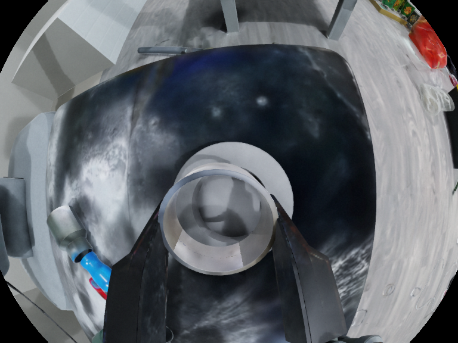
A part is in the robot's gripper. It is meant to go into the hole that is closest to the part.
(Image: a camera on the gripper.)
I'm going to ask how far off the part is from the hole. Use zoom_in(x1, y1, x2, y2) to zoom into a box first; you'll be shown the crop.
zoom_in(110, 100, 290, 280)
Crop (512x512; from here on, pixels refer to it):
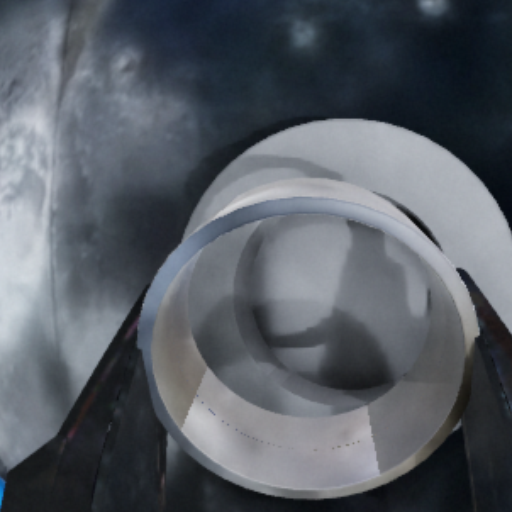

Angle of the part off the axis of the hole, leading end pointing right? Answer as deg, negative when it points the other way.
-11

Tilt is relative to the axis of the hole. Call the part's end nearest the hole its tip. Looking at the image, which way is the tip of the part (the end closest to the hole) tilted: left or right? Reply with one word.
left

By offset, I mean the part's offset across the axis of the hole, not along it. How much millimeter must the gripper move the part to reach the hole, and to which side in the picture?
1.8 mm to the right

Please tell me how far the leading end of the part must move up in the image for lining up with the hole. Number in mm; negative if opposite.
-0.1

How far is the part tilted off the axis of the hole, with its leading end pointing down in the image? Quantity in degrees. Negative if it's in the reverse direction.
-13

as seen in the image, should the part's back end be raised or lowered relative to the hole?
it should be raised.

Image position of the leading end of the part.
x=309, y=314

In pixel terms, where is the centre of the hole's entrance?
x=339, y=299

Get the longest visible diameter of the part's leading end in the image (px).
268 px

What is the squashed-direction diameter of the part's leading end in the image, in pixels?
248 px

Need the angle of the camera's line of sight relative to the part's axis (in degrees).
22°

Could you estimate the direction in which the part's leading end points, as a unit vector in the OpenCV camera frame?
[-0.05, -0.16, 0.99]

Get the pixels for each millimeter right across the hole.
4.9

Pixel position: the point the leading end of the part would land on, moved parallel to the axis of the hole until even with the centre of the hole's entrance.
x=330, y=298

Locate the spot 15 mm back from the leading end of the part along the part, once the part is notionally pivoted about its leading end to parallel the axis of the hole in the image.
x=286, y=331
